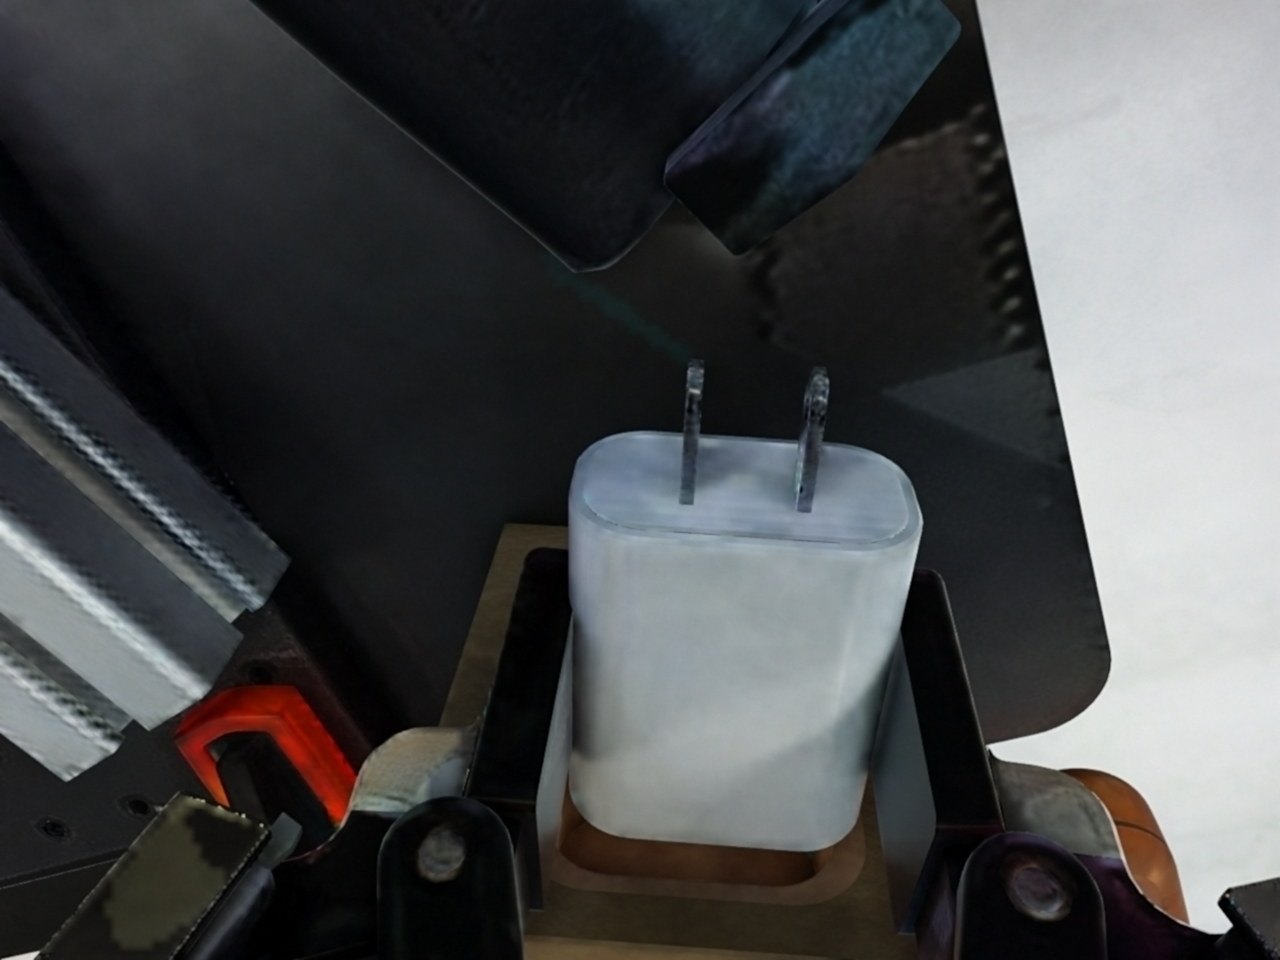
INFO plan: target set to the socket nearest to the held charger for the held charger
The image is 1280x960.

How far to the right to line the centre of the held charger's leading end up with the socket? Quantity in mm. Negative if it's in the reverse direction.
-3
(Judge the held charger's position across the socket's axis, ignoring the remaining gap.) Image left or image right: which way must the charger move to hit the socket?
Image left
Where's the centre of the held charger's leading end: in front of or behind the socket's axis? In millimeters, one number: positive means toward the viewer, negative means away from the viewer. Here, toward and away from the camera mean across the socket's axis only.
+2
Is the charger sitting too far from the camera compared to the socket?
No
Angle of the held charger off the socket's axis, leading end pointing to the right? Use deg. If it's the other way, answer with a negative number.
-1
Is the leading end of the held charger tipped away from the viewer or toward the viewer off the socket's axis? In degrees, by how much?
away, 1°
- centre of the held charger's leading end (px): (713, 777)
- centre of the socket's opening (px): (691, 808)
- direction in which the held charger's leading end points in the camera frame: [-0.04, 0.85, 0.53]
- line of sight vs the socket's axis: 41°
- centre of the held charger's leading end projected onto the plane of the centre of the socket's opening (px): (709, 819)
